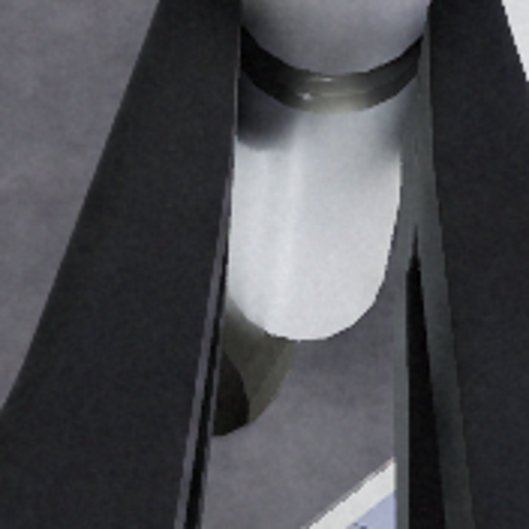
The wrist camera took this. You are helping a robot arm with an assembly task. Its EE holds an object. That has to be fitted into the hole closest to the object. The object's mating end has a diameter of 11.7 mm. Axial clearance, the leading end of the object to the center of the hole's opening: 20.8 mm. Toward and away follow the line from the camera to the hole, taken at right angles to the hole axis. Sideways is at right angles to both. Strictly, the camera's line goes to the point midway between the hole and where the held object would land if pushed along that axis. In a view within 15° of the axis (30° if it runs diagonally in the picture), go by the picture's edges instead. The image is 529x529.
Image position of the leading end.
[303, 260]
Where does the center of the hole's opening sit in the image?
[197, 337]
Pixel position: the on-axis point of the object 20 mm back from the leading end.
[314, 142]
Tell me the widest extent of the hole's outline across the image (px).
200
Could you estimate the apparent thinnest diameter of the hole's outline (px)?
194
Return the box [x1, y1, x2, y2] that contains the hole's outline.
[97, 241, 295, 437]
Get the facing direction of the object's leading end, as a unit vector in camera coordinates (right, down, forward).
[-0.06, 0.58, 0.81]
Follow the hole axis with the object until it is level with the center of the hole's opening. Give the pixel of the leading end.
[259, 339]
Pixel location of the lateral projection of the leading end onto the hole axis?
[235, 258]
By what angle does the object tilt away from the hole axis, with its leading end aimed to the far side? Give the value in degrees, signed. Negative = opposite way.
-1
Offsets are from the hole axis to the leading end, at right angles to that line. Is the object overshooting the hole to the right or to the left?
right
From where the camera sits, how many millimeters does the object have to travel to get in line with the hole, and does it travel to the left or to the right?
4.3 mm, to the left
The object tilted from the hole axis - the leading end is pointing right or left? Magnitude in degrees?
9° right
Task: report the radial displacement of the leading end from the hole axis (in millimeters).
4.8
